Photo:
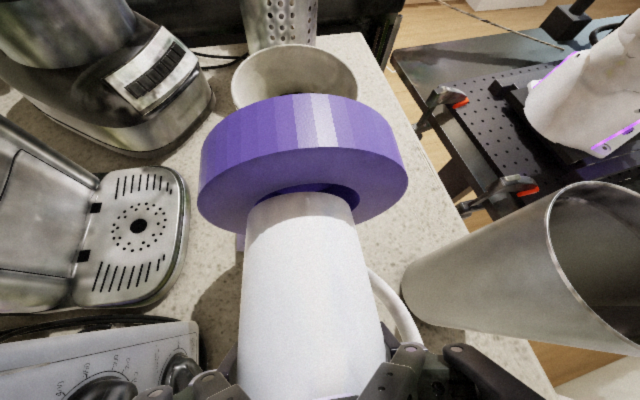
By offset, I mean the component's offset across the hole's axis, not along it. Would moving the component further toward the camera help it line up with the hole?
No

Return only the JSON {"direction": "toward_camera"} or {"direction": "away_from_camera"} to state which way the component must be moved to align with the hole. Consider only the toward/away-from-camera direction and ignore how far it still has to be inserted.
{"direction": "away_from_camera"}

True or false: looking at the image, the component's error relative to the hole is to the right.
False

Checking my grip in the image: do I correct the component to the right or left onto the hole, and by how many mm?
Right, 6.0 mm
